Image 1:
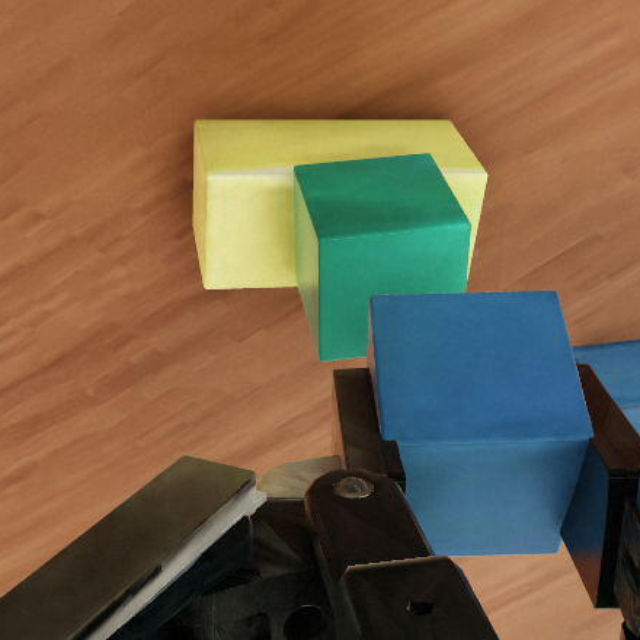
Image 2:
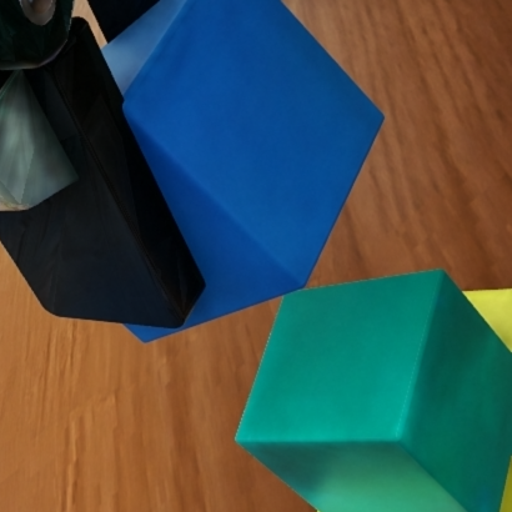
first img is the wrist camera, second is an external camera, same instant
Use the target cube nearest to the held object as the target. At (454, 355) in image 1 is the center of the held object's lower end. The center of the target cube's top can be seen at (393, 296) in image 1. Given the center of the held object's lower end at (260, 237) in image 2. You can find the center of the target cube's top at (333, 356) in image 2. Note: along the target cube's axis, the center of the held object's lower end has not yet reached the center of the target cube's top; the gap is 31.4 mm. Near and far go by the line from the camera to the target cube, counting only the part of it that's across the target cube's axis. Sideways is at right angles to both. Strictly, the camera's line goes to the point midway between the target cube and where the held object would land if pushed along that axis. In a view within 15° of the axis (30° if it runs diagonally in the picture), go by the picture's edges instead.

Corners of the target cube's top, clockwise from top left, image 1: (317, 238), (474, 222), (462, 347), (318, 364)
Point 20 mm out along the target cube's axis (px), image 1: (420, 358)
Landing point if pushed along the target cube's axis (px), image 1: (407, 255)
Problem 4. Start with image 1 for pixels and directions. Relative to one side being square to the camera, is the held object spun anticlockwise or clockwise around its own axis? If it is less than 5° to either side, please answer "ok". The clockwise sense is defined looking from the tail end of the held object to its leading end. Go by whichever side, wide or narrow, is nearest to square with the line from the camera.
Clockwise
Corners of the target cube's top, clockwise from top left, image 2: (282, 289), (445, 264), (398, 441), (231, 441)
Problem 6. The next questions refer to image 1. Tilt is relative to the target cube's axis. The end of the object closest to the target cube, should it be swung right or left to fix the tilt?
It should be swung left.
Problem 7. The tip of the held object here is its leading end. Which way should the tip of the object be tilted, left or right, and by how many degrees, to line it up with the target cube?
Left, 12 degrees
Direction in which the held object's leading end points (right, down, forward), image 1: [-0.02, -0.74, 0.67]
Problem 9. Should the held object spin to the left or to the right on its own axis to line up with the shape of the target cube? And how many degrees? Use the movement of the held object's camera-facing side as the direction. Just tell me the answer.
Right, 1°
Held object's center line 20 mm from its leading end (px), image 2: (150, 129)
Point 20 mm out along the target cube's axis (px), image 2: (259, 282)
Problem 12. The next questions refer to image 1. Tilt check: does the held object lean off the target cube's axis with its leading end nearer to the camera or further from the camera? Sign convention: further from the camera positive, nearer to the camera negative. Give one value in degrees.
-7
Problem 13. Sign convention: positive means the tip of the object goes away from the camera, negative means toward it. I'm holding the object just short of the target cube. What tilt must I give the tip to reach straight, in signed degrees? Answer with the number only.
7
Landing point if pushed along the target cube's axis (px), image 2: (383, 365)
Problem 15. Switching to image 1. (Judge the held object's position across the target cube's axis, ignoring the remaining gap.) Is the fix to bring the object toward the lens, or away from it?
Away from the lens, 7.4 mm.
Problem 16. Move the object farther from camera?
Yes
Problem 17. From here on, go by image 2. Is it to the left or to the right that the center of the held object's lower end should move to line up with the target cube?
Left
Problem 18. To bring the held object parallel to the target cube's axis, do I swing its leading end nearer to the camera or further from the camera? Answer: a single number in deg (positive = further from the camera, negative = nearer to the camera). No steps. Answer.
14
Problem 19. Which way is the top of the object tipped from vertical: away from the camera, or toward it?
away
